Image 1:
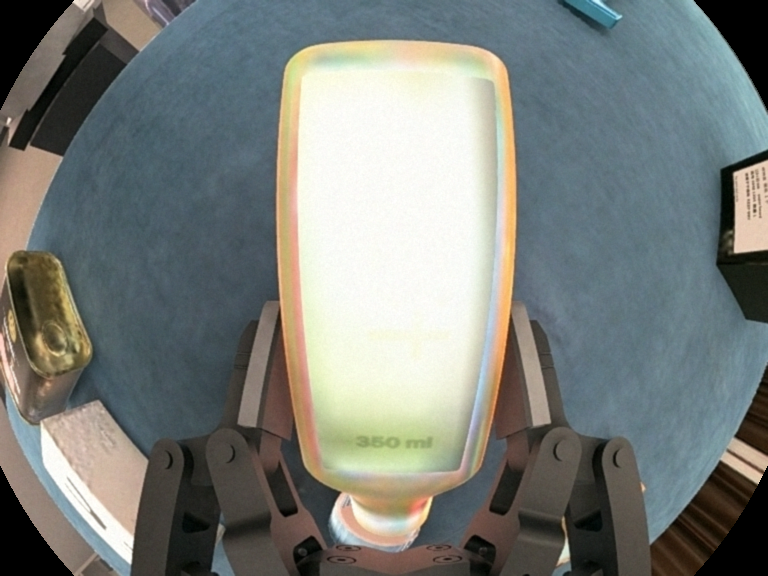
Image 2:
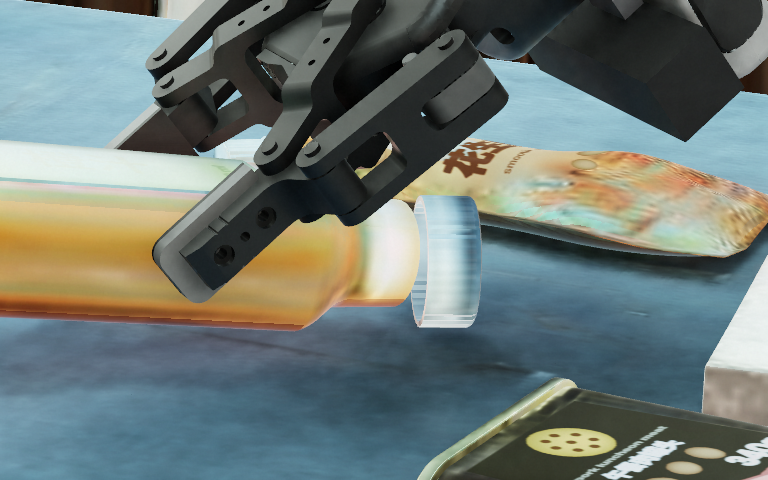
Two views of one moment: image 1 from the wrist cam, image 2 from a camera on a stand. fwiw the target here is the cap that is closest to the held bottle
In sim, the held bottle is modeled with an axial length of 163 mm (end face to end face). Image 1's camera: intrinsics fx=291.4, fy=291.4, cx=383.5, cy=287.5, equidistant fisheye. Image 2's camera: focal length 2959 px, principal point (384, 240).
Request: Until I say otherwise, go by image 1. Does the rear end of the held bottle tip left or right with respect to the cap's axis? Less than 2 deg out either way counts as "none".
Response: Left

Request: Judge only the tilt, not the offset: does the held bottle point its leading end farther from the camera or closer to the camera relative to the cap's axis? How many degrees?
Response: 15 deg farther

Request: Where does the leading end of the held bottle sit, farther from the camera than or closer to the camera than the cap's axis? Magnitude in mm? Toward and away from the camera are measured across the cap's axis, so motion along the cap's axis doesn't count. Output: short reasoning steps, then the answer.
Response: Image 1: leading end at (390, 506), cap at (379, 513)
Image 2: leading end at (394, 253), cap at (419, 261)
Let g be the gap along the axis, d the offset away from image 1's camera, and s the offset to the right in image 1
s ≈ 3.1 mm
In image 1 it looks 4.9 mm out along the axis: 0.72 g + 0.7 d - 0.01 s = 4.9
In image 2 it looks 7.7 mm out along the axis: 0.99 g + 0.08 d + 0.11 s = 7.7
Solving: g = 7.5 mm, d = -0.7 mm
Final answer: 0.7 mm closer

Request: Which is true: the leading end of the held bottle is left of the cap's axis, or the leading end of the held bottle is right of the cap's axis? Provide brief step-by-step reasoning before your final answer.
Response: Leading end at (390, 506), cap at (379, 513)
Gap along the axis ≈ 7.5 mm
Pushed straight in, it lands at (385, 516)
Its miss has a component of 6.7 px right
Scale that way ≈ 2.18 px/mm
Offset = 6.7 / 2.18 = 3.1 mm
Final answer: Right

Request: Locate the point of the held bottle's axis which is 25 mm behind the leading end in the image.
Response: (392, 471)

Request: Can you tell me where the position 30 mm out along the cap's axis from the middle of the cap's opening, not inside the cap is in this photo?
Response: (403, 468)

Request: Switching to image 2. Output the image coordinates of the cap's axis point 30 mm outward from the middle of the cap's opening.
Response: (321, 260)

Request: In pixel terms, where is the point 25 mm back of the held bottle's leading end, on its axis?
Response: (321, 248)

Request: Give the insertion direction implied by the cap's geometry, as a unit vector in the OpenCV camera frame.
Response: [0.99, 0.01, 0.13]

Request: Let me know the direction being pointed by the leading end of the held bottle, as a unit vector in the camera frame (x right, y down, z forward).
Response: [0.88, 0.06, 0.47]

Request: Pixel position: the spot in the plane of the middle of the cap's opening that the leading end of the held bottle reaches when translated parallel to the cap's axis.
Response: (418, 253)
